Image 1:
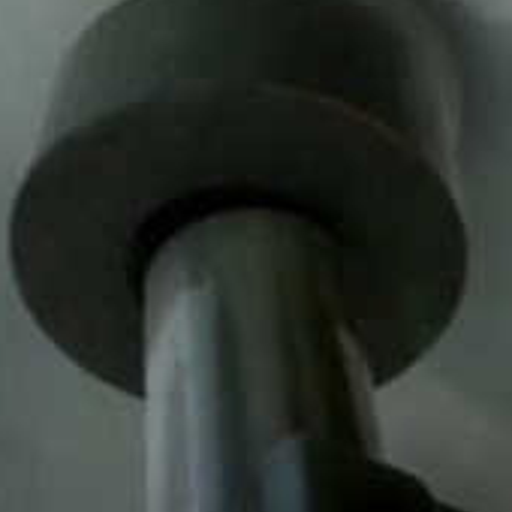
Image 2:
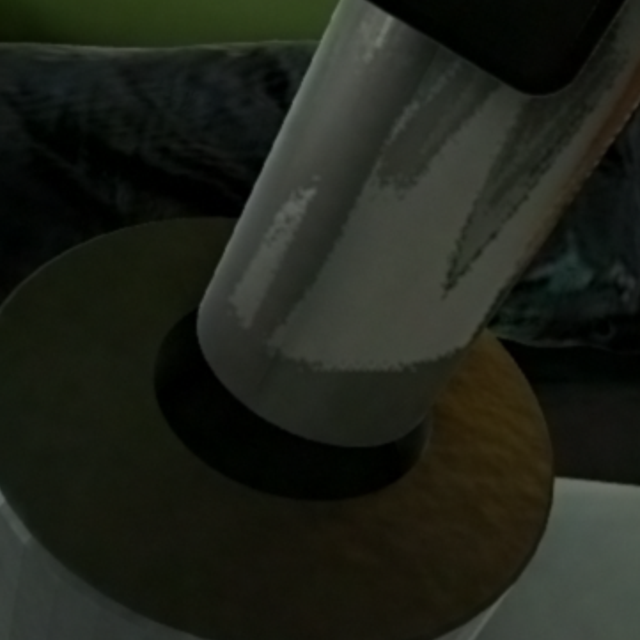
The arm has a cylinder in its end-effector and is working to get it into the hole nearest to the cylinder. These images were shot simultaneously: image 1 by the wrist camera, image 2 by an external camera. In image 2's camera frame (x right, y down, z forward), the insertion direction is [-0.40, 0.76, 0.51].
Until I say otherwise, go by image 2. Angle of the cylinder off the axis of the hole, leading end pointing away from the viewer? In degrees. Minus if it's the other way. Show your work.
Leading end at [319, 353]
30 mm back along its center line: [423, 169]
If it were straight, that would be at [395, 163]
The difference has a component of 7.3 px away from the viewer
At about 3.99 px/mm, that's 7.3 / 3.99 = 1.8 mm
Its tail end leans asin(1.8 / 30) = 3° that way, so its leading end points toward the viewer
=> -3
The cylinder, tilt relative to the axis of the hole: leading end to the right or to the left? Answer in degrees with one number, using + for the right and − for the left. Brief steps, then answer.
Leading end at [319, 353]
30 mm back along its center line: [423, 169]
If it were straight, that would be at [395, 163]
The difference has a component of 29.4 px to the right
At about 8.92 px/mm, that's 29.4 / 8.92 = 3.3 mm
Its tail end leans asin(3.3 / 30) = 6° that way, so its leading end points to the left
=> -6
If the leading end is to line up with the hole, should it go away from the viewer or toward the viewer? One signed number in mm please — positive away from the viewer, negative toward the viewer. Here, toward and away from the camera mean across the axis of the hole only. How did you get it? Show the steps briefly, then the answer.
Image 2: leading end at [319, 353], hole at [302, 384]
Image 1: leading end at [248, 283], hole at [238, 273]
Let g be the gap along the axis, d the offset away from image 2's camera, and s the offset to the right in image 2
s ≈ 0.5 mm
In image 2 it looks 4.4 mm out along the axis: 0.72 g + 0.69 d = 4.4
In image 1 it looks 1.4 mm out along the axis: 0.69 g - 0.63 d + 0.35 s = 1.4
Solving: g = 3.9 mm, d = 2.3 mm
=> -2.3
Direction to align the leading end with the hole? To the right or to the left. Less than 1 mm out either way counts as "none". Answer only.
none
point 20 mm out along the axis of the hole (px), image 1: [231, 366]
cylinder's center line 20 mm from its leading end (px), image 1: [258, 379]
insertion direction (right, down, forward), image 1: [0.00, -0.65, 0.76]
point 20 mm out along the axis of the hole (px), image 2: [348, 267]
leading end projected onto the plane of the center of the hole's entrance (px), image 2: [311, 374]
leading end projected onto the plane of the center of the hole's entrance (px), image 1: [249, 266]
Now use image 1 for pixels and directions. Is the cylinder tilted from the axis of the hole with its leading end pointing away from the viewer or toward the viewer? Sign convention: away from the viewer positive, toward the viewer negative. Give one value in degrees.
0
